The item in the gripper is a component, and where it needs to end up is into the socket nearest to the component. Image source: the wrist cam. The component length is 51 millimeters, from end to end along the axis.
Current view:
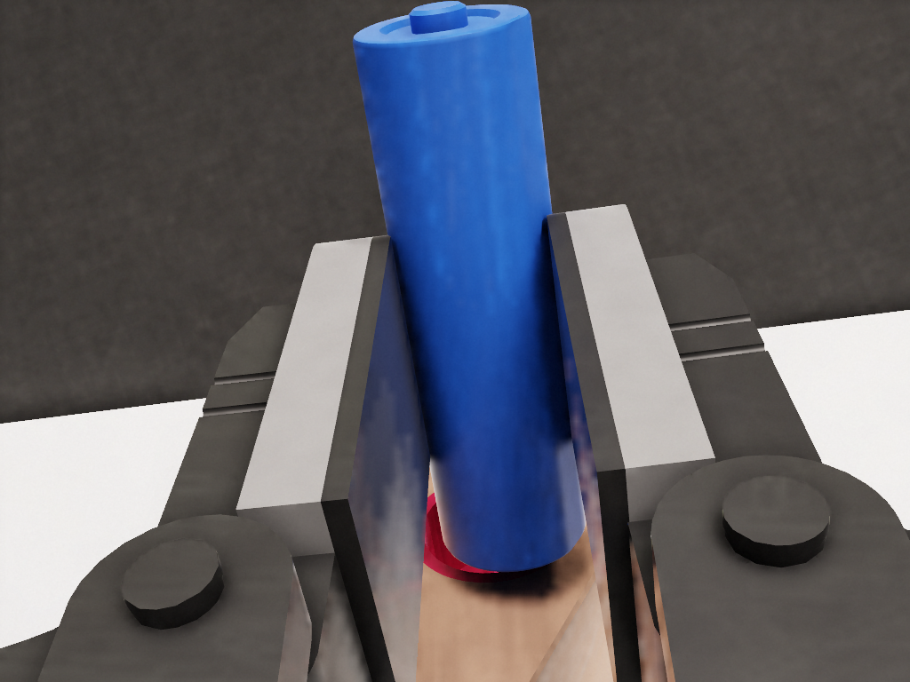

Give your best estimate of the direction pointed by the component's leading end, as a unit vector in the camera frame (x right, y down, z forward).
[0.14, 0.89, 0.43]

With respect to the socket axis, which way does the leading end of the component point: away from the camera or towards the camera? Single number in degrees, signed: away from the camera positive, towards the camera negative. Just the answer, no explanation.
-6

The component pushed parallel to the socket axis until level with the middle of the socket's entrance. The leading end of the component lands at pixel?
(518, 561)

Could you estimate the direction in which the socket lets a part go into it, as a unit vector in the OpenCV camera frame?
[0.14, 0.84, 0.52]

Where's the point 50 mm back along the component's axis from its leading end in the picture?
(439, 18)

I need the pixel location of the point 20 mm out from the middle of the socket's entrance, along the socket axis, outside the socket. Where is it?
(467, 367)

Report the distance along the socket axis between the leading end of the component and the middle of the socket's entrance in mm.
4 mm

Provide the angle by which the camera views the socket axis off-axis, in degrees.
49°

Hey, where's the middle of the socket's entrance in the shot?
(492, 523)

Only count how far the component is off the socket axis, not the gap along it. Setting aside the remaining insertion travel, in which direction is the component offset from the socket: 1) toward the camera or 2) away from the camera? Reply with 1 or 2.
1

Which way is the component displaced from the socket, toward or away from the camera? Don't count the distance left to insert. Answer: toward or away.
toward

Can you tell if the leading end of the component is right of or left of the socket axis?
right

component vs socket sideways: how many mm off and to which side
2 mm, right
